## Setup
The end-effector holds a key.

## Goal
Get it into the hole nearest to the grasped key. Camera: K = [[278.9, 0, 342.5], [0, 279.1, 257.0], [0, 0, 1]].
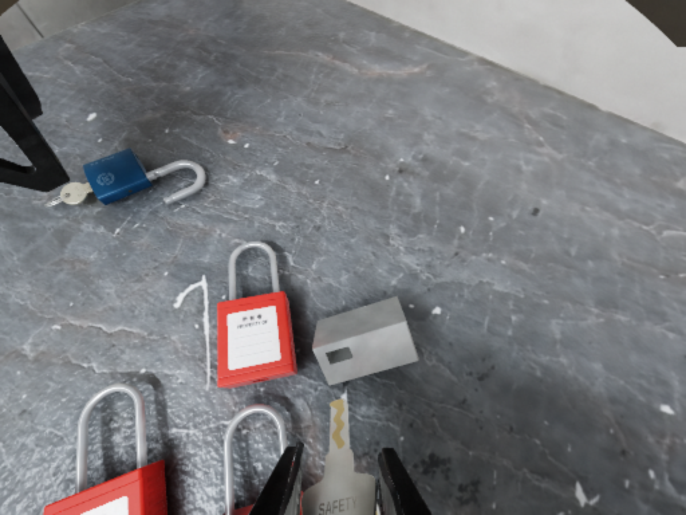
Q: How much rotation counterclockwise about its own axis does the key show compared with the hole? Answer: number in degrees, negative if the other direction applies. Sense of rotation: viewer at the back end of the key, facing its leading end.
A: -2
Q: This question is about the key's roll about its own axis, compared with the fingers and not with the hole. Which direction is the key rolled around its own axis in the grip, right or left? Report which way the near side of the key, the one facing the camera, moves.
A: left
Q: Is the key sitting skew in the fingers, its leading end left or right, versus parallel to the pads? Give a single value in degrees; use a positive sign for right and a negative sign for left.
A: 0
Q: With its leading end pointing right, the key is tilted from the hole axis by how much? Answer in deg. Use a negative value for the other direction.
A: -2
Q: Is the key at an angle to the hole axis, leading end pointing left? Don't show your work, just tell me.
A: yes
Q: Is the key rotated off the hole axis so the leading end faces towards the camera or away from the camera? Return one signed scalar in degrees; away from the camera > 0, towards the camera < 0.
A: 0
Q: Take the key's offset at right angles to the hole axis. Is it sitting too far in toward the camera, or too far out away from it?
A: Too far out away from it
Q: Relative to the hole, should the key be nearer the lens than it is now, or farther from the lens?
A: Nearer
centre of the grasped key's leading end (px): (338, 401)
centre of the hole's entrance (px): (339, 355)
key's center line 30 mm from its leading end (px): (338, 476)
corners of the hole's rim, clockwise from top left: (325, 353), (348, 346), (353, 357), (330, 364)
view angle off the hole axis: 37°
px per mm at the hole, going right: 2.1
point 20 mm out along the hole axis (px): (338, 386)
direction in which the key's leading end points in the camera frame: [-0.01, -0.32, 0.95]
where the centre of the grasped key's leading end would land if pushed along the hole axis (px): (339, 368)
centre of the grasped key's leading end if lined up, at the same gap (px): (338, 387)
